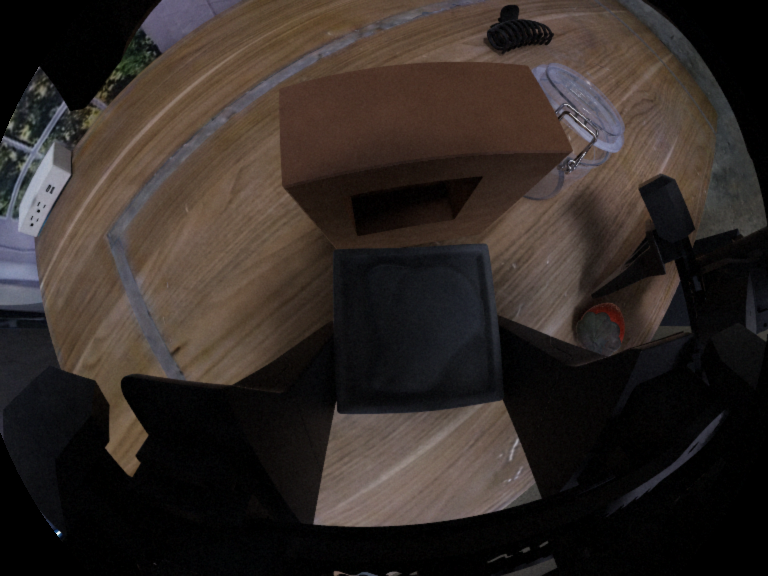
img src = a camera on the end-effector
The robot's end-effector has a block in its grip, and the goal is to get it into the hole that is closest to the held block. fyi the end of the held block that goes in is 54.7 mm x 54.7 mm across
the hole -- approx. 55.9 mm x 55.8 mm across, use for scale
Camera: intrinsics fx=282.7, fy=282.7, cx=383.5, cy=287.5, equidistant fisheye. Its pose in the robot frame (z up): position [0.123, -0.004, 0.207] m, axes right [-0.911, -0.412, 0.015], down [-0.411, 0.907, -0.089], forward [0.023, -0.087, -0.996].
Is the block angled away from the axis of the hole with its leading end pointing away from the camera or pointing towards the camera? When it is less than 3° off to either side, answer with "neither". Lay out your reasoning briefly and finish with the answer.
If it were straight, the block would be seen about 82° from end-on
It's seen about 72° from end-on
Its rear end leans 82 - 72 = 10° towards the camera, so its leading end points away from the camera
So: Away
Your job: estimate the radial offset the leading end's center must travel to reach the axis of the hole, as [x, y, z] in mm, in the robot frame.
[-5.9, -4.1, -3.9]
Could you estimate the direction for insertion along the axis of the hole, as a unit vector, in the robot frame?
[0.57, -0.82, 0.00]
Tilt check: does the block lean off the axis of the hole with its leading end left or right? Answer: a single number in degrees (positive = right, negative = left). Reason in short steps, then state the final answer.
Leading end at x=407, y=268
50 mm back along its center line: x=414, y=386
If it were straight, that would be at x=428, y=381
The difference has a component of 13.2 px left
At about 2.39 px/mm, that's 13.2 / 2.39 = 5.5 mm
Its rear end leans asin(5.5 / 50) = 6° that way, so its leading end points right
So: 6
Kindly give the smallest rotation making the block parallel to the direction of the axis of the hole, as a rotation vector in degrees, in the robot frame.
[-8, -5, 8]
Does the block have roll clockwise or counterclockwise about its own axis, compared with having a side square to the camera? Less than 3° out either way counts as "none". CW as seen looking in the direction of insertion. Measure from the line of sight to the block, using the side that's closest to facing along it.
Clockwise
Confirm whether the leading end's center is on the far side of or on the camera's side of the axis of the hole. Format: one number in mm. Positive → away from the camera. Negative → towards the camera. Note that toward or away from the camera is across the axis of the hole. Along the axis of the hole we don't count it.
-5.0
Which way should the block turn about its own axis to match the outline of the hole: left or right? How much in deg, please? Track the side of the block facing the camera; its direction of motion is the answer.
Left, 1°
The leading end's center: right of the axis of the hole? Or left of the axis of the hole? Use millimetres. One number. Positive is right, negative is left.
-6.5
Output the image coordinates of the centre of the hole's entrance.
x=410, y=210
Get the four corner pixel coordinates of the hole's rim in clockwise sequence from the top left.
x=340, y=197, x=483, y=176, x=454, y=219, x=357, y=236
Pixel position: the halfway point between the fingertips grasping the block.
x=407, y=329
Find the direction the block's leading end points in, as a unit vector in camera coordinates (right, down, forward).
[-0.05, -0.97, 0.25]
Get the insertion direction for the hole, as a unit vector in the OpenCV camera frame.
[-0.18, -0.98, 0.08]
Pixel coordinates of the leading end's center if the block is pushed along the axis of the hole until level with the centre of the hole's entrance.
x=395, y=209
